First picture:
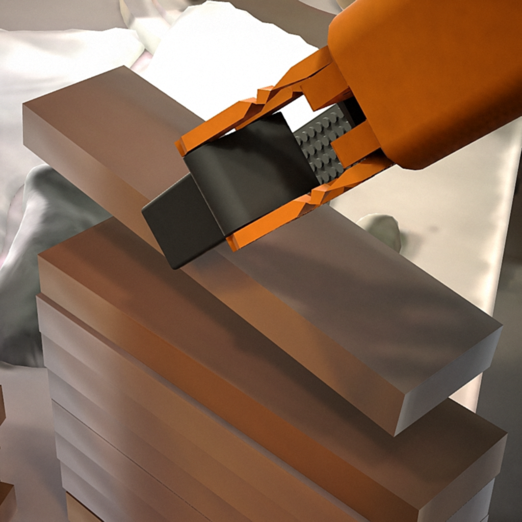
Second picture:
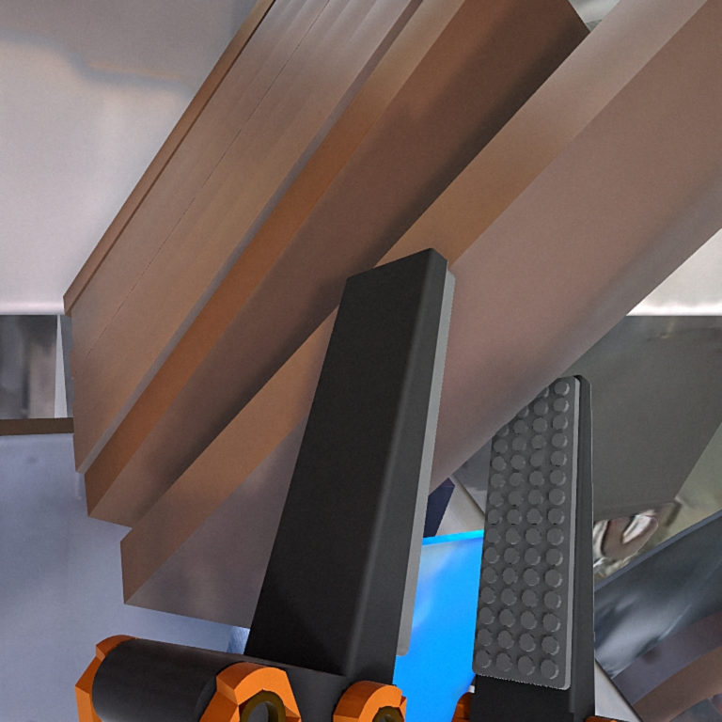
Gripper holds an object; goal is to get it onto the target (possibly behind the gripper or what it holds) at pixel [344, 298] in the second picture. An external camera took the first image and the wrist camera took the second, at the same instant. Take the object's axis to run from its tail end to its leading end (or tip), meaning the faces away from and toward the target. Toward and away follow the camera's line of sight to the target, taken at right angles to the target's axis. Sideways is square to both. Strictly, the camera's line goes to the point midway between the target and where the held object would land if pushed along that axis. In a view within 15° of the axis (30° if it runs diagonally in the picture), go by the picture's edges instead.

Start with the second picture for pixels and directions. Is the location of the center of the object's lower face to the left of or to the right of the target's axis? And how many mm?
10.9 mm right

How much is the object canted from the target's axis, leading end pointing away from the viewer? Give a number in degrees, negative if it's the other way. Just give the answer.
-1.5

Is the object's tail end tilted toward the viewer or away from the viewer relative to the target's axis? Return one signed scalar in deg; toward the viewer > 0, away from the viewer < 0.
-1.5

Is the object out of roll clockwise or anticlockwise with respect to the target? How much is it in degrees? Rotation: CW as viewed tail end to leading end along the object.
1.9° clockwise

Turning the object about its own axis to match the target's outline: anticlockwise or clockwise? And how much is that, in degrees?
1.9° anticlockwise
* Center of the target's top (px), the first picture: (252, 335)
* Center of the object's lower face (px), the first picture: (238, 247)
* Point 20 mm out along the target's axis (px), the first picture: (254, 288)
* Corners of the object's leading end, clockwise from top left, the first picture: (23, 144), (122, 104), (489, 366), (393, 437)
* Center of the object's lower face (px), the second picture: (430, 326)
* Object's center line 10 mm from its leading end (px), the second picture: (448, 352)
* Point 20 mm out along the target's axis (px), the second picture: (375, 335)
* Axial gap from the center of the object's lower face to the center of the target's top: 29.8 mm
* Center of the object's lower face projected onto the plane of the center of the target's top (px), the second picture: (377, 271)
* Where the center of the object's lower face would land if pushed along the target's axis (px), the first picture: (236, 317)
